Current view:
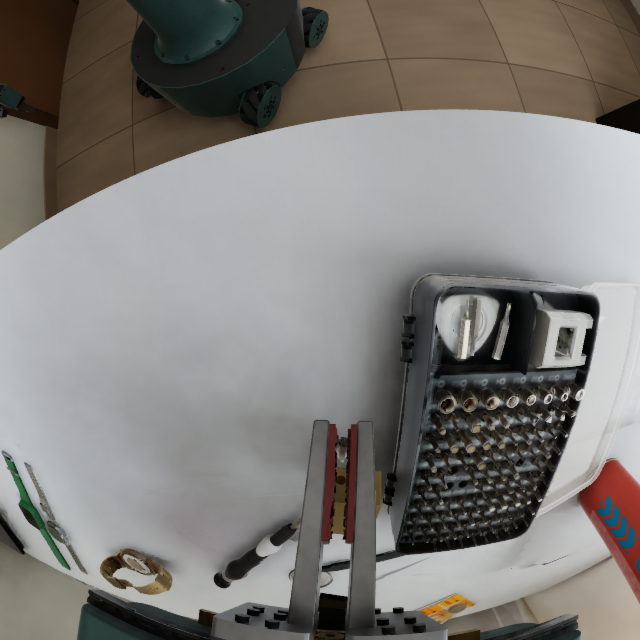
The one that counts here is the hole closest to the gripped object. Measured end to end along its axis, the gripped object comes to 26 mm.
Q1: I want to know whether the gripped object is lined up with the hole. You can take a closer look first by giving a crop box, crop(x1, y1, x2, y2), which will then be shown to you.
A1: crop(270, 380, 400, 510)
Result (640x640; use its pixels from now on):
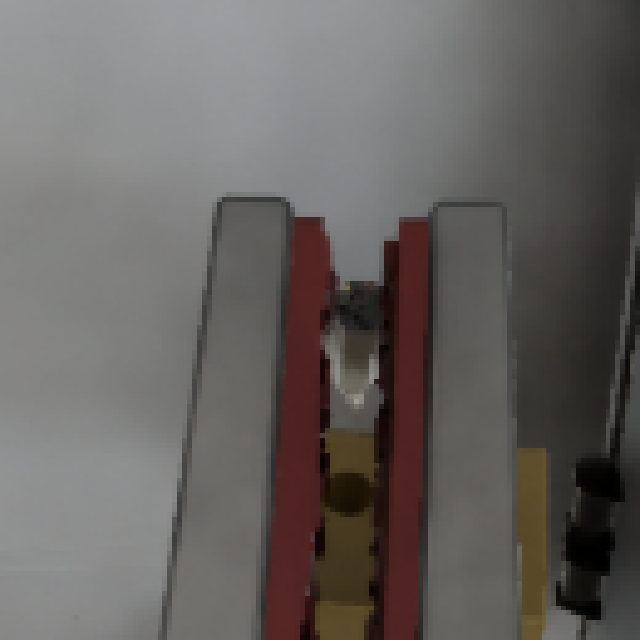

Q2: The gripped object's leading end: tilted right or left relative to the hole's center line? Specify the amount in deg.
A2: 0°

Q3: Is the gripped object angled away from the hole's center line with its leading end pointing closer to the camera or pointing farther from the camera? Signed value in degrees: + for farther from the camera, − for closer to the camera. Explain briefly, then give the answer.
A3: If it were straight, the gripped object would be seen about 37° from end-on
It's seen about 16° from end-on
Its back end leans 37 - 16 = 21° closer to the camera, so its leading end points farther from the camera
Answer: 21

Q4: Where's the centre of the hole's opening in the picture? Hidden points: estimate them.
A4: (348, 493)

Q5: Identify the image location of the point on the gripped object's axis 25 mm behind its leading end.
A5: (359, 308)

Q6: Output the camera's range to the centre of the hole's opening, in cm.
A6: 15.4 cm

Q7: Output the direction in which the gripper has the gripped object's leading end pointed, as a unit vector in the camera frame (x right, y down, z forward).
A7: [0.03, 0.67, 0.74]

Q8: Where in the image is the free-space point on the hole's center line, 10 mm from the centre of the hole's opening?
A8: (354, 435)

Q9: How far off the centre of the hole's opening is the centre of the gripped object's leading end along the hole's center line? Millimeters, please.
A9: 14.9 mm

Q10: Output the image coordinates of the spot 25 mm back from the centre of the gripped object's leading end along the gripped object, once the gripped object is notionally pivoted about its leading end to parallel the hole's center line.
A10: (370, 212)

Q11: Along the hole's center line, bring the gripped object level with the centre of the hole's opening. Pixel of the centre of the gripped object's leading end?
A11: (340, 489)
